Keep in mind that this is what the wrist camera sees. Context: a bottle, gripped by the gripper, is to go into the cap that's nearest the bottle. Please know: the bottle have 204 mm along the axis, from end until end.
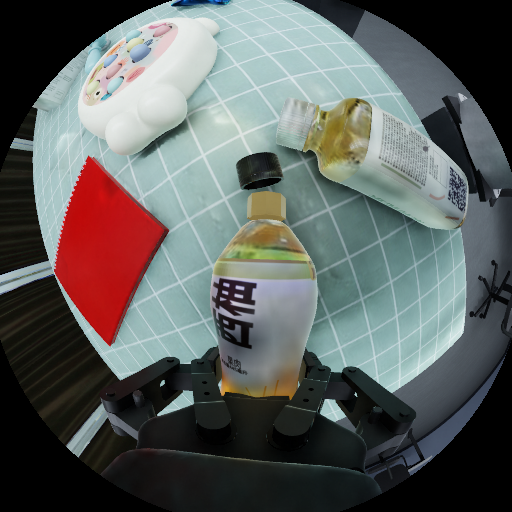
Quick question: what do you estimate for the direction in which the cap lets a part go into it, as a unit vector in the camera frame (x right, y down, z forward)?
[-0.23, -0.96, -0.16]

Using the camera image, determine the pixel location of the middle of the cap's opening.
[262, 183]

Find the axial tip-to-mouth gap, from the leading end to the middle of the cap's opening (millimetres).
10.7 mm

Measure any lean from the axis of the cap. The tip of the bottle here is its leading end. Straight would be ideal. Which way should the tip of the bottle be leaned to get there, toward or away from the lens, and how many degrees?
Toward the lens, 12°

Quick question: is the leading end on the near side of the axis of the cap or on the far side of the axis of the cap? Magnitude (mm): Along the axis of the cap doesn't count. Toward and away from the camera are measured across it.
Unclear from this view: somewhere between 8.0 mm to the near side and 6.0 mm to the far side. A closer look or another angle would help.

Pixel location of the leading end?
[266, 197]

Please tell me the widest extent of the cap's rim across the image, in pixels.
39 px

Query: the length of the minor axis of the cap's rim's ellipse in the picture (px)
8 px

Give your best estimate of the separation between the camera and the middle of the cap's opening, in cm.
13.1 cm

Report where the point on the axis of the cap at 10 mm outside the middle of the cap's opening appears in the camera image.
[265, 197]

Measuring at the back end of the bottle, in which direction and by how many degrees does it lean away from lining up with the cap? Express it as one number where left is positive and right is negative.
+14°

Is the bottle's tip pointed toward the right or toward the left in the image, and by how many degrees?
Toward the right, 14°
